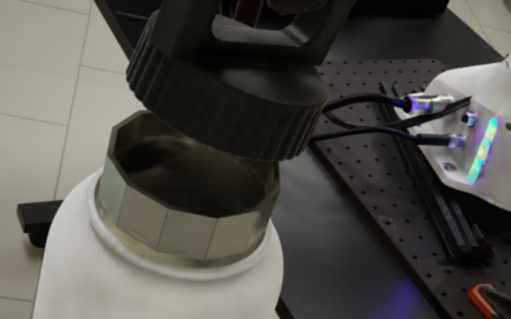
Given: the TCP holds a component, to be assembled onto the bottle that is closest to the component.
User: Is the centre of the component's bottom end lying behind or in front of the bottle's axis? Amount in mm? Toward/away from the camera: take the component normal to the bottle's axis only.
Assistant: Behind, 14.8 mm

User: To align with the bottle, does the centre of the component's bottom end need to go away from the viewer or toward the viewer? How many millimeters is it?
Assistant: Toward, 14.8 mm

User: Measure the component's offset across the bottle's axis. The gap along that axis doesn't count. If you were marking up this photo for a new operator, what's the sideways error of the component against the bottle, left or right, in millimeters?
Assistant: Right, 2.1 mm

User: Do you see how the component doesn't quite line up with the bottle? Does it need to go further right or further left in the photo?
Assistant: It needs to go further left.

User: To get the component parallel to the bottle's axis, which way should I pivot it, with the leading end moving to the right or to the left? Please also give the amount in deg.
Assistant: Right, 7 degrees

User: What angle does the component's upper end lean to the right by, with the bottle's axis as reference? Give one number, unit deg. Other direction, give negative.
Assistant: 7

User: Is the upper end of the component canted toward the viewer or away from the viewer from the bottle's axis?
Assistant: Away

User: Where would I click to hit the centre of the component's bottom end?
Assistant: (217, 107)

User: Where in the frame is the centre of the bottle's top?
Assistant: (196, 158)

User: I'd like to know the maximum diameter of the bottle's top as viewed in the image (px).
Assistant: 178 px

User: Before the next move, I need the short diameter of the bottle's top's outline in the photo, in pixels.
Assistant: 102 px

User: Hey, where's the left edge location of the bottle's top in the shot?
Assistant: (110, 132)

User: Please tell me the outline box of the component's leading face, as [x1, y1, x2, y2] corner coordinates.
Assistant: [125, 57, 305, 163]

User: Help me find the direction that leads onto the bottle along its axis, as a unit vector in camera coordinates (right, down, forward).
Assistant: [-0.27, 0.78, 0.56]

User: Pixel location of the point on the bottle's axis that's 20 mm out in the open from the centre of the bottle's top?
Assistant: (210, 111)

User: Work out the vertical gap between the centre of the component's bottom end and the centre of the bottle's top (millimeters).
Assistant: 13.3 mm

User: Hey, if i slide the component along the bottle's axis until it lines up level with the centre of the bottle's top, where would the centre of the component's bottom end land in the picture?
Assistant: (208, 137)
